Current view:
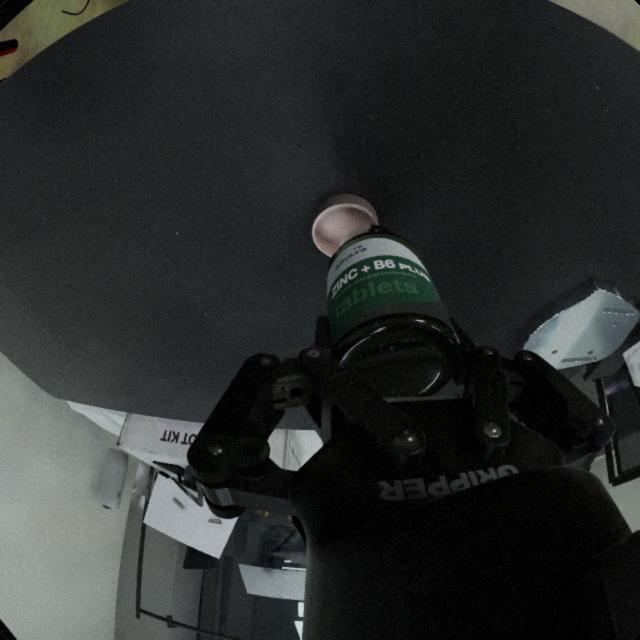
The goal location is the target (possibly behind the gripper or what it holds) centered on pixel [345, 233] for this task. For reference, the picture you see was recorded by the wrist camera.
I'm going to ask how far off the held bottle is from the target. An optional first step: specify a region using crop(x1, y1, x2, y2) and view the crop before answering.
crop(160, 60, 510, 410)
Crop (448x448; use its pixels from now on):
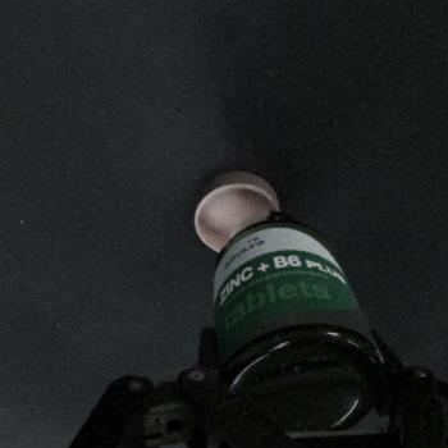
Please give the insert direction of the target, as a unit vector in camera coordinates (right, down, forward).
[0.04, -0.76, 0.65]
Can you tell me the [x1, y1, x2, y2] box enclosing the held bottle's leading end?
[227, 210, 309, 282]
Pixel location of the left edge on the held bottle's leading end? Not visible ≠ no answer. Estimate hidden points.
x=228, y=252
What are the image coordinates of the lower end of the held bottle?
x=269, y=248
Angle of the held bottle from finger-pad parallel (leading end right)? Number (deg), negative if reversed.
0
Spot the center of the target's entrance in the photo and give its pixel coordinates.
x=238, y=222
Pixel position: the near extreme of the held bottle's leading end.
x=265, y=210
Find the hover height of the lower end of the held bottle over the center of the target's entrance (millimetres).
21.4 mm
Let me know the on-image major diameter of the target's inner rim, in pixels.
79 px
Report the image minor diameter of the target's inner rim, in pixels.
65 px
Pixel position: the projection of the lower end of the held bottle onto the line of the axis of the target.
x=239, y=243
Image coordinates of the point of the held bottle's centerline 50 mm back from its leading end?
x=281, y=298
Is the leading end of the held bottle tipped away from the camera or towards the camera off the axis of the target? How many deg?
Away, 9°
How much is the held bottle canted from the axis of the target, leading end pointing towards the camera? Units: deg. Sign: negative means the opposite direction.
-9
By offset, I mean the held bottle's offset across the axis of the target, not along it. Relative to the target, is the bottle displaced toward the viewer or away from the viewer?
Away from the viewer
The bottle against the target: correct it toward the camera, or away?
toward the camera
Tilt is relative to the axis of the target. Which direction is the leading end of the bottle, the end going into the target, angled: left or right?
left
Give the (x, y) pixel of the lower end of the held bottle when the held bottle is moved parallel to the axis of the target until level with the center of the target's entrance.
x=266, y=227
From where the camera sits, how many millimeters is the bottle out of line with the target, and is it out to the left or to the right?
16.8 mm, to the right
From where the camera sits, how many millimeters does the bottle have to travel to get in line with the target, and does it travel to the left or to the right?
16.8 mm, to the left
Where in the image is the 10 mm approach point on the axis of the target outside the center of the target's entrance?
x=238, y=231
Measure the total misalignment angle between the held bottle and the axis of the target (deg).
9°
